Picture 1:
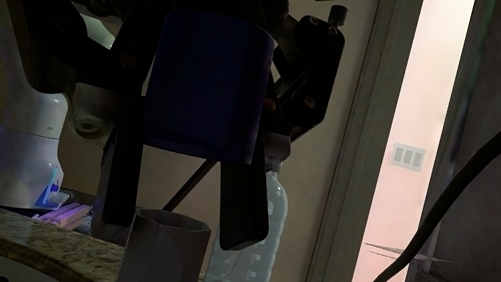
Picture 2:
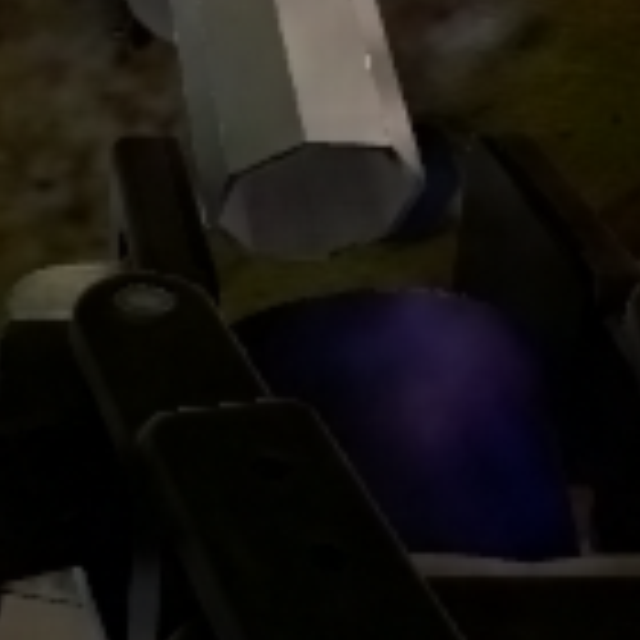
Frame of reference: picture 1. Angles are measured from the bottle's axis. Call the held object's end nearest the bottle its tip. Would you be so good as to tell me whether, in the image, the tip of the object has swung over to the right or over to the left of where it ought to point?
It has swung 3° over to the right.
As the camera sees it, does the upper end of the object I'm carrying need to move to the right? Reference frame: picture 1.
Yes
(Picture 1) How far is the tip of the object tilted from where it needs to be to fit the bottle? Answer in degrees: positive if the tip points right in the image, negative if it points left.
+3°
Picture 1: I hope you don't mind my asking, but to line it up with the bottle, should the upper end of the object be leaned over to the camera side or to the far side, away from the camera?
Far side
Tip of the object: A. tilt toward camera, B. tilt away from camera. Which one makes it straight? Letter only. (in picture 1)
A
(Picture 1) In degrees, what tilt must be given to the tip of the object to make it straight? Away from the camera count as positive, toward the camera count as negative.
-3°
